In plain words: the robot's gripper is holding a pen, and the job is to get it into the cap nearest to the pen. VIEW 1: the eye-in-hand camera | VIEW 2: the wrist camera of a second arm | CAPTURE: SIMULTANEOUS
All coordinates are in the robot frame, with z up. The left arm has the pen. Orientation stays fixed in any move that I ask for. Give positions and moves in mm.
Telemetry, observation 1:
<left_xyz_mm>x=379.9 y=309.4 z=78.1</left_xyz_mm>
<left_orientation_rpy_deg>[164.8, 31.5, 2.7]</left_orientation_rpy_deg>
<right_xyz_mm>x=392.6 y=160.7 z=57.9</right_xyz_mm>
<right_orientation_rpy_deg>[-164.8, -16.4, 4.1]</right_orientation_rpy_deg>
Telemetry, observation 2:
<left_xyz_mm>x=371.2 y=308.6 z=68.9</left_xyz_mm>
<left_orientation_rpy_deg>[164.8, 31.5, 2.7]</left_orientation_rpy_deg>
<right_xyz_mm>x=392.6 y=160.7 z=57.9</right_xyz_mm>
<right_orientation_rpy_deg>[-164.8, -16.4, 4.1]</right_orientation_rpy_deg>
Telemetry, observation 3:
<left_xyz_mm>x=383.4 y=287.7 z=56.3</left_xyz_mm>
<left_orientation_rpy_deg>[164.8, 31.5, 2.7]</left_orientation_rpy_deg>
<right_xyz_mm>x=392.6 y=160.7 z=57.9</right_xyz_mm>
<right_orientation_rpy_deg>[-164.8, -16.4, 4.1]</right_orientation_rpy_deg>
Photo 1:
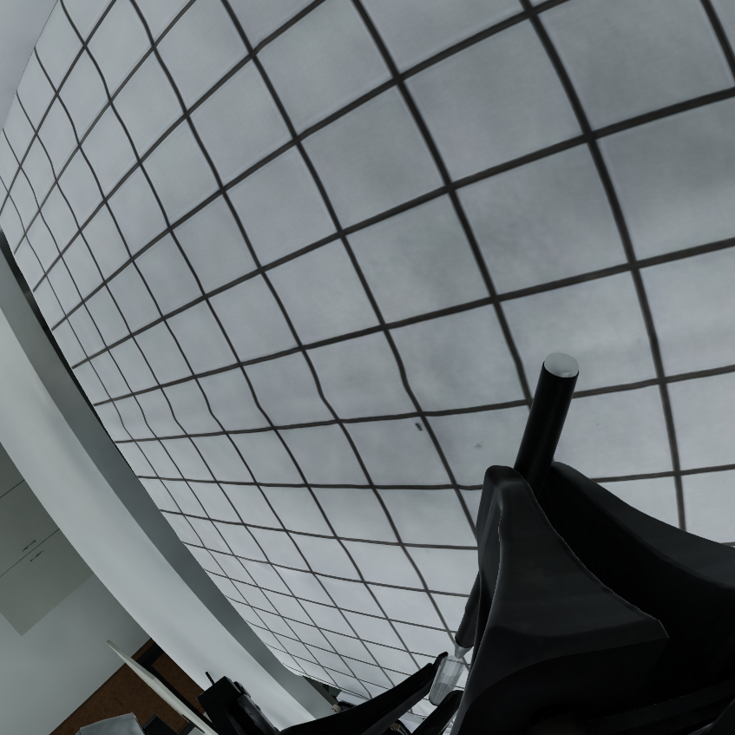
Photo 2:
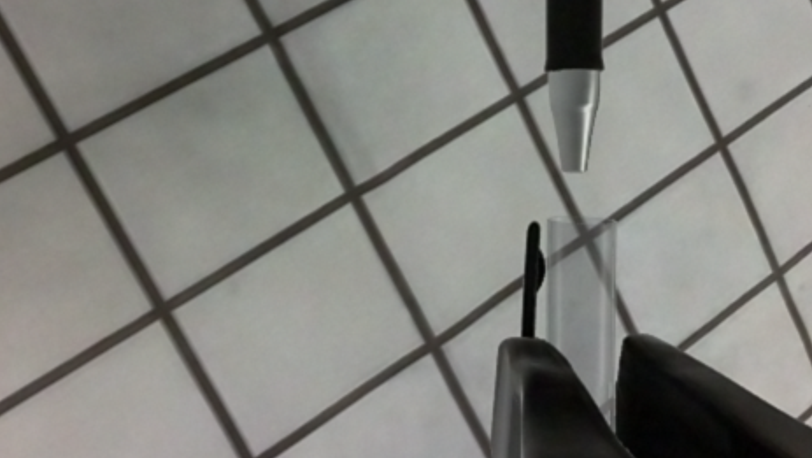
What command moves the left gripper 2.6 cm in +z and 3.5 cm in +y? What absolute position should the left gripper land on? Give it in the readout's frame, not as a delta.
x=383.4 y=322.7 z=82.3
